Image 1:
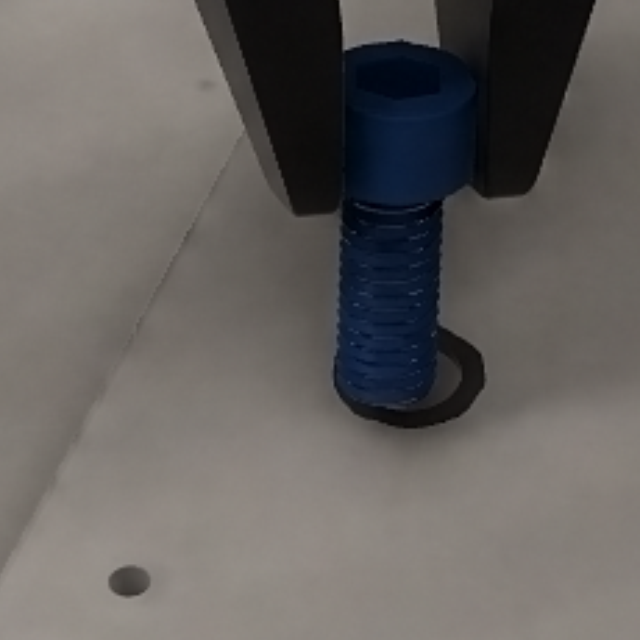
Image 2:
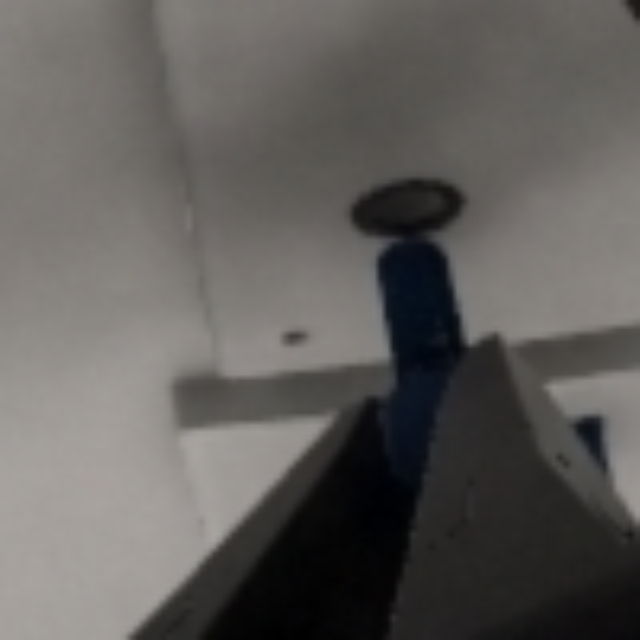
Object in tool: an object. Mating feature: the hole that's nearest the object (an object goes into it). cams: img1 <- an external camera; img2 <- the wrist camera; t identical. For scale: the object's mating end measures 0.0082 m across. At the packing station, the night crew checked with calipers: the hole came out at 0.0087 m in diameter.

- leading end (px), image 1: (385, 383)
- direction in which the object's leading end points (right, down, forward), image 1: [-0.04, 0.86, 0.50]
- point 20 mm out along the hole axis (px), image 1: (403, 194)
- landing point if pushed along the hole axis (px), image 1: (387, 416)
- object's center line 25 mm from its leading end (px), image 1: (397, 117)
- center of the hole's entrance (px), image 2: (407, 209)
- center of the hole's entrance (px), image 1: (408, 373)

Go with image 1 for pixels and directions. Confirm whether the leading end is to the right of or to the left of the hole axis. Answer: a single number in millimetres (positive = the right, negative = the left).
-2

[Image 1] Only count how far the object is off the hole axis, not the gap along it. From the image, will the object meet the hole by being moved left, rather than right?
No
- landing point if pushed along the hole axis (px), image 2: (405, 233)
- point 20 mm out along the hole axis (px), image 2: (437, 366)

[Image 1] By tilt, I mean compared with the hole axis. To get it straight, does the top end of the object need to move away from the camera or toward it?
Toward
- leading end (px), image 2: (411, 261)

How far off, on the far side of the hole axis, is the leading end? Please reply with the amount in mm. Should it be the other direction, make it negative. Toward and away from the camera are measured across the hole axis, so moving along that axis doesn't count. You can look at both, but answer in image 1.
-5

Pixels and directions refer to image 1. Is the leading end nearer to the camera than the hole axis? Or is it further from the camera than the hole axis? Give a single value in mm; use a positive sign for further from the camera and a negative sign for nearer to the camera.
-5
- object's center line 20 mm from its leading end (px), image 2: (440, 399)
